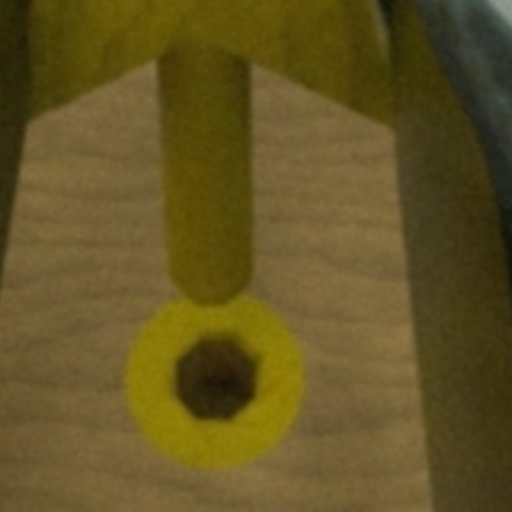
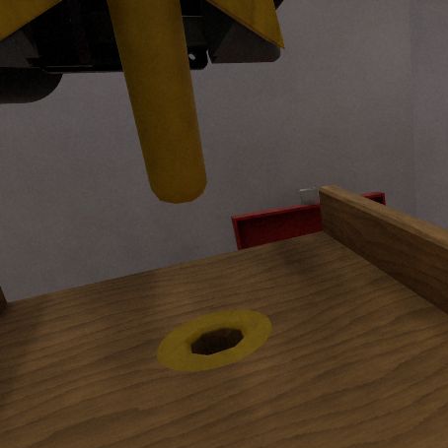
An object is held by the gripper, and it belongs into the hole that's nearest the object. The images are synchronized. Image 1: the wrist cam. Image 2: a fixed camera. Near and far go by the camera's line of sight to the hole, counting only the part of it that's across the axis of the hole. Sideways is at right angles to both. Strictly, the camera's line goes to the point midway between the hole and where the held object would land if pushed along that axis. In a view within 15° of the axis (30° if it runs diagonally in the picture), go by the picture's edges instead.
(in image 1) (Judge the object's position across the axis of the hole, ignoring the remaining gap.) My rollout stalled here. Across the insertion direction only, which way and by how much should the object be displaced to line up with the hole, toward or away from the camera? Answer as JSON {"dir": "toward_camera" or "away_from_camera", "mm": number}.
{"dir": "away_from_camera", "mm": 2.7}
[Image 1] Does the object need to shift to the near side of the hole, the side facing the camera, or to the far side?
far
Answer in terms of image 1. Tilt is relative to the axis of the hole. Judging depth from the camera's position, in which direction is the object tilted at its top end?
Away from the camera's position
